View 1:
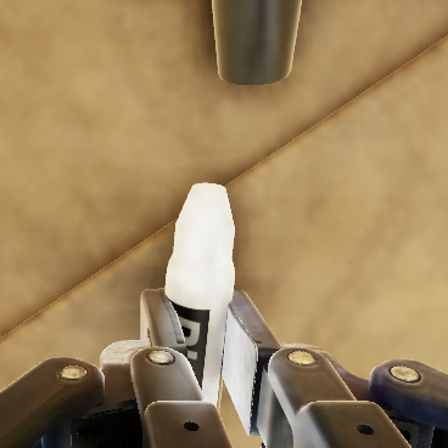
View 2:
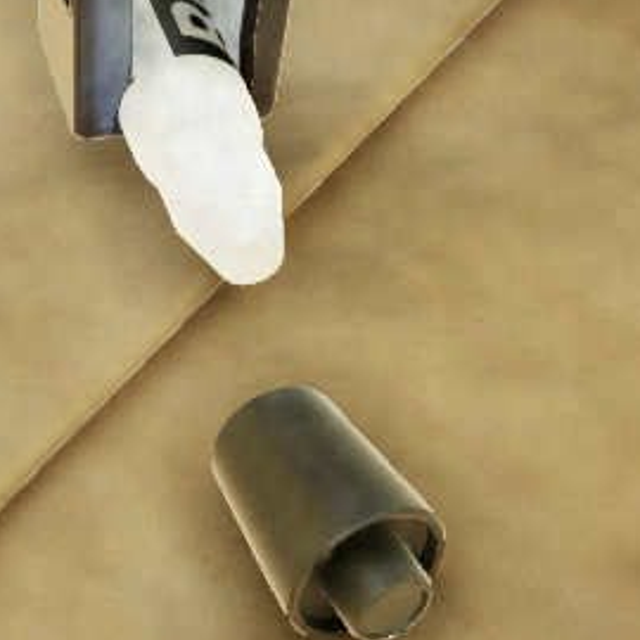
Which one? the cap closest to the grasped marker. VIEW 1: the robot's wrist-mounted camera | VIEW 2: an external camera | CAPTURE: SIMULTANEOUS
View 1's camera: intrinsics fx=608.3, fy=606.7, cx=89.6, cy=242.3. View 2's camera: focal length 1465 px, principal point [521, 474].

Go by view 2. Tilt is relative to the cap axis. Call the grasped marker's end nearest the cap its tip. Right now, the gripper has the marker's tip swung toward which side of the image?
Left

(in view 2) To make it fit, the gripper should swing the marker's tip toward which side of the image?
Right

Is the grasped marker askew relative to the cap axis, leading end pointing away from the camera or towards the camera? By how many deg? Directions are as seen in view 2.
4.8° away

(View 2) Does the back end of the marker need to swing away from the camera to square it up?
Yes

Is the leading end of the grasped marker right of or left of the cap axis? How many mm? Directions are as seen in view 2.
10.5 mm right
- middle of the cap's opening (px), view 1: [254, 72]
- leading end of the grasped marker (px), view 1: [208, 188]
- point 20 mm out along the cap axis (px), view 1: [251, 155]
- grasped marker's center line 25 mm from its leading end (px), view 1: [199, 280]
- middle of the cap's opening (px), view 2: [272, 438]
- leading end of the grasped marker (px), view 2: [252, 262]
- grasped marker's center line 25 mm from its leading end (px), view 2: [191, 124]
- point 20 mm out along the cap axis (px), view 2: [195, 330]
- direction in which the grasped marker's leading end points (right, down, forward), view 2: [0.41, 0.79, -0.45]
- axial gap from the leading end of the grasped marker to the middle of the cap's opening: 26.1 mm
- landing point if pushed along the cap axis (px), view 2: [354, 395]
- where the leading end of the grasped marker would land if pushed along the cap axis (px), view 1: [208, 81]
